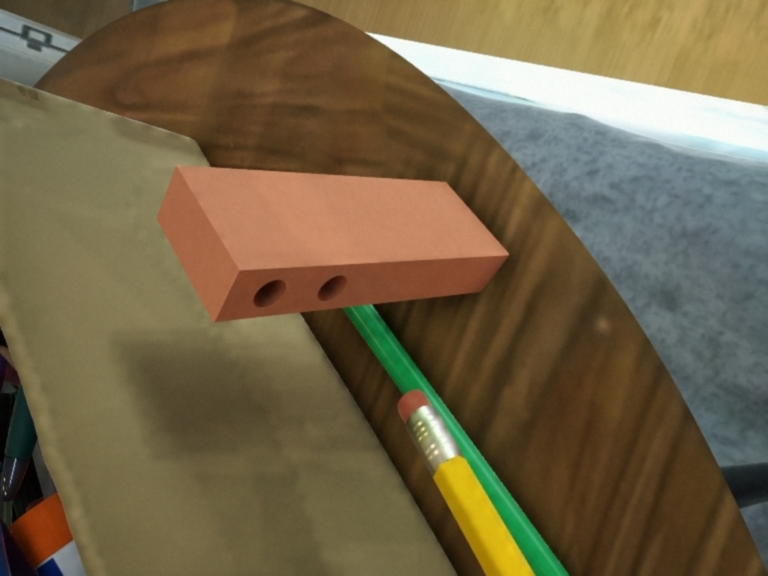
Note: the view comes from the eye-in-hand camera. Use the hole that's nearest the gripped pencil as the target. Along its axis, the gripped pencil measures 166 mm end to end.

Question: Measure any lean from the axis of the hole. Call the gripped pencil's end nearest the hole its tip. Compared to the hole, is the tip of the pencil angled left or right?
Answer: Right.

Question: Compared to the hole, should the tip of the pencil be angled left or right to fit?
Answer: Left.

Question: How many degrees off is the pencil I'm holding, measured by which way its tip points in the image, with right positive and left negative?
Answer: 3.6°

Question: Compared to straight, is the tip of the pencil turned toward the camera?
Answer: No

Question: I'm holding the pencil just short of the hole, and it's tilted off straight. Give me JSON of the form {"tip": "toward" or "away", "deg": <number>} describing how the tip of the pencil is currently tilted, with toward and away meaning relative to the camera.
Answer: {"tip": "away", "deg": 14.9}

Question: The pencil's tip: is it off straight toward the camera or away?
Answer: Away, by 14.9°.
